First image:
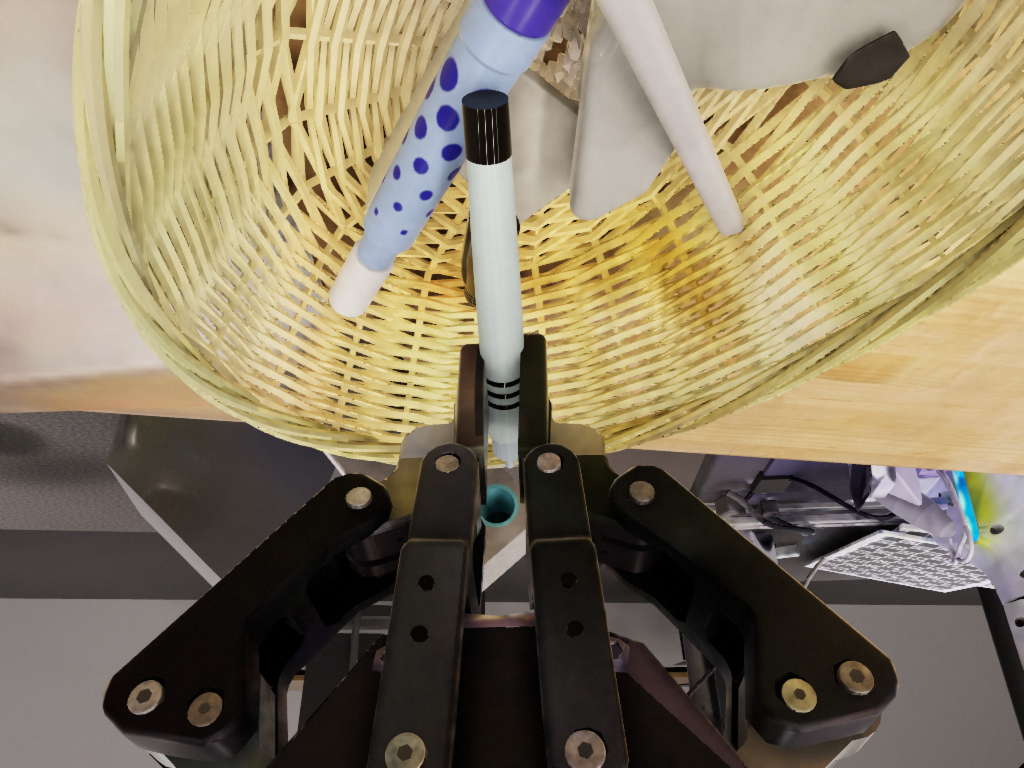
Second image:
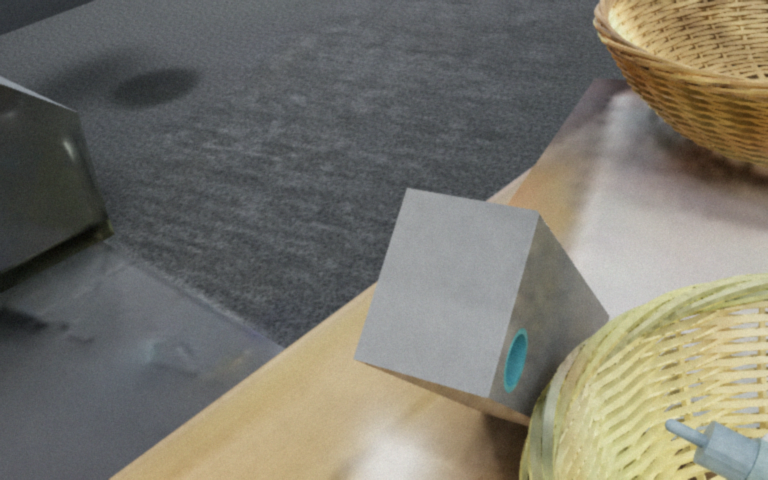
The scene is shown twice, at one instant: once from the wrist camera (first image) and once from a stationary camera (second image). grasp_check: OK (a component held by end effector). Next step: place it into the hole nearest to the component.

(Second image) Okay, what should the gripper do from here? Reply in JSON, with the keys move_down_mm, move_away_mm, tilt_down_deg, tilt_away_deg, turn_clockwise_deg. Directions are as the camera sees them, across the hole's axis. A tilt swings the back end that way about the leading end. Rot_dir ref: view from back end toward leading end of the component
{"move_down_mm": -4.4, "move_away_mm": 3.0, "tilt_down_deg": -12, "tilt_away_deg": -14, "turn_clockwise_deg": 0}
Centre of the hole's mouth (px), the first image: (496, 505)
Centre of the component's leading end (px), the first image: (510, 466)
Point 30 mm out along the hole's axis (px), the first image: (492, 474)
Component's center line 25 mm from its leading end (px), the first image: (506, 407)
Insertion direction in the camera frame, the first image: [0.02, 0.45, 0.89]
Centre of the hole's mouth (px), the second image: (516, 360)
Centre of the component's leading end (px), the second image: (665, 422)
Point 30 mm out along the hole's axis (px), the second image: (652, 396)
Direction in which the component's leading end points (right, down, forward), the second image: [-0.87, -0.43, 0.24]
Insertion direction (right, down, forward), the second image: [-0.87, -0.18, 0.45]
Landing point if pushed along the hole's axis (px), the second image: (507, 378)
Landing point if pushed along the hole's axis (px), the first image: (512, 502)
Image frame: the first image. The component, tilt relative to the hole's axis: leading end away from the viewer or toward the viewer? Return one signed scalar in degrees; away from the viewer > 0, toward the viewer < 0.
-19
